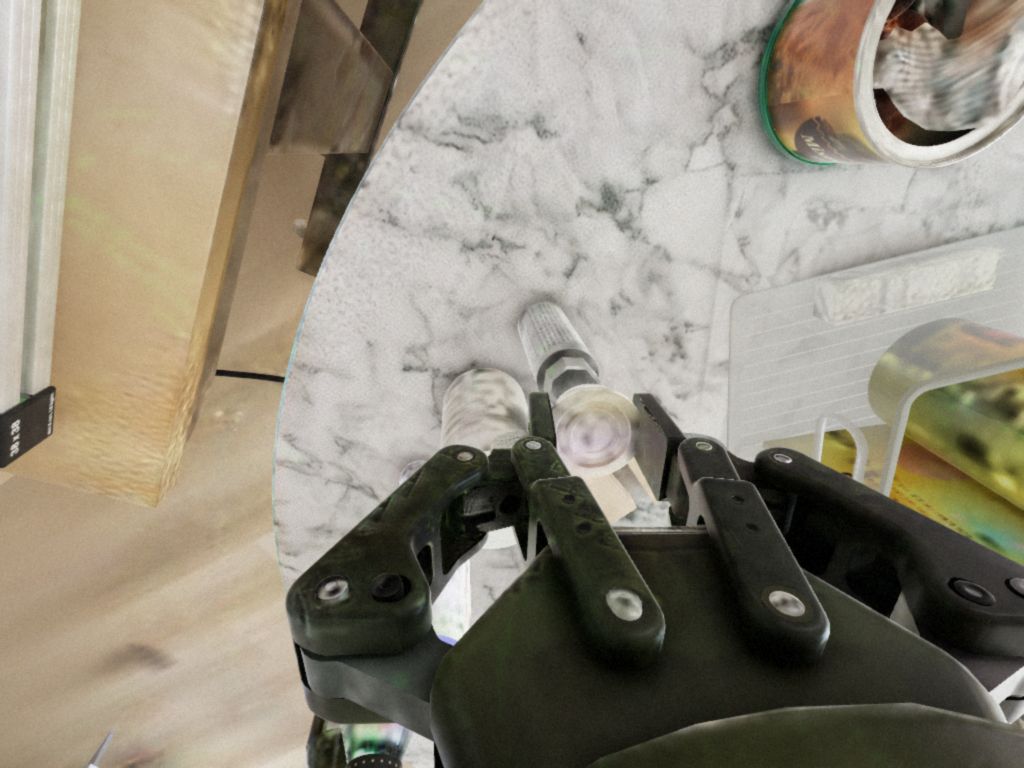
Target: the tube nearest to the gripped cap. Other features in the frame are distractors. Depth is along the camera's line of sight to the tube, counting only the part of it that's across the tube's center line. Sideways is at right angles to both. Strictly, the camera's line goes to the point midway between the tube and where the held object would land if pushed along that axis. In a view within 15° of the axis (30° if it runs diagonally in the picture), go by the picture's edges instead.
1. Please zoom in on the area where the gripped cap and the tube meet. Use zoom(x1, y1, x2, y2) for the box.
zoom(530, 330, 680, 480)
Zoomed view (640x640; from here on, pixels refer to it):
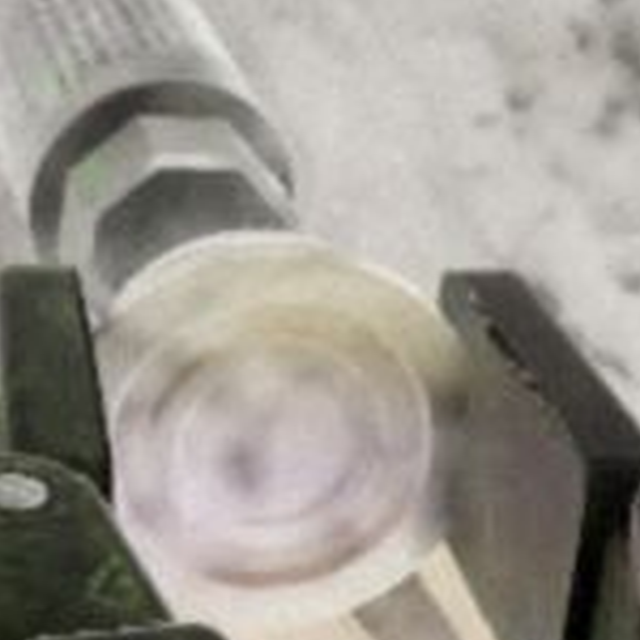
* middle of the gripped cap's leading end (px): (247, 377)
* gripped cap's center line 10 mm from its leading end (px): (263, 433)
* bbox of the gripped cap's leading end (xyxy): [84, 227, 410, 517]
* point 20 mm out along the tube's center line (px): (235, 357)
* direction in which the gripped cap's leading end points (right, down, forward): [0.02, -0.39, 0.92]
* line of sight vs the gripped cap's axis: 29 degrees
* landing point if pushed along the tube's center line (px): (180, 241)

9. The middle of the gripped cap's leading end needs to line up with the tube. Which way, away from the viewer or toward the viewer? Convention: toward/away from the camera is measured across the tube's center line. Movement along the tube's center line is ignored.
away

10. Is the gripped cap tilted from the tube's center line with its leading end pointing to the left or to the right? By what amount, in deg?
5 degrees right

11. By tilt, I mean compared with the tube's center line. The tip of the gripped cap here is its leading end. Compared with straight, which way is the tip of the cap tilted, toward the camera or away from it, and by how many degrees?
Away from the camera, 7°

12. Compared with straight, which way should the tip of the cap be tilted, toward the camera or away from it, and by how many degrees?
Toward the camera, 7°
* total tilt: 8 degrees
